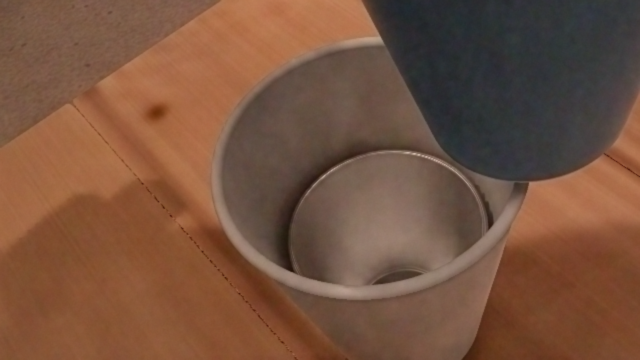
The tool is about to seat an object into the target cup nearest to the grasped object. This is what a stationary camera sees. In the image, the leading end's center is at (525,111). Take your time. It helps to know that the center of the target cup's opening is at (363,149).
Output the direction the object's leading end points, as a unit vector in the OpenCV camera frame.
[0.25, 0.61, 0.75]

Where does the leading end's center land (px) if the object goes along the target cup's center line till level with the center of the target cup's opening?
(525,122)

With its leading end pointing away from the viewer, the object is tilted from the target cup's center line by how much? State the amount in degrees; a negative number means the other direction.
-3

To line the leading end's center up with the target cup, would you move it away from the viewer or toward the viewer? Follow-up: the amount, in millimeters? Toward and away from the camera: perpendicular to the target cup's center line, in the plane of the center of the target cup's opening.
toward, 2.0 mm

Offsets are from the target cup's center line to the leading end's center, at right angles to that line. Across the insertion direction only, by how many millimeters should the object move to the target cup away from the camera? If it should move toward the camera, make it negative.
-2.0 mm

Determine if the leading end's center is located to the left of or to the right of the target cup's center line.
right

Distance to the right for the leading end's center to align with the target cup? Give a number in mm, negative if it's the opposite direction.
-45.3

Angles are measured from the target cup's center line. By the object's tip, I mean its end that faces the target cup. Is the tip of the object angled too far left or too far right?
Too far right

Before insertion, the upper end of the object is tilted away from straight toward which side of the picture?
Left
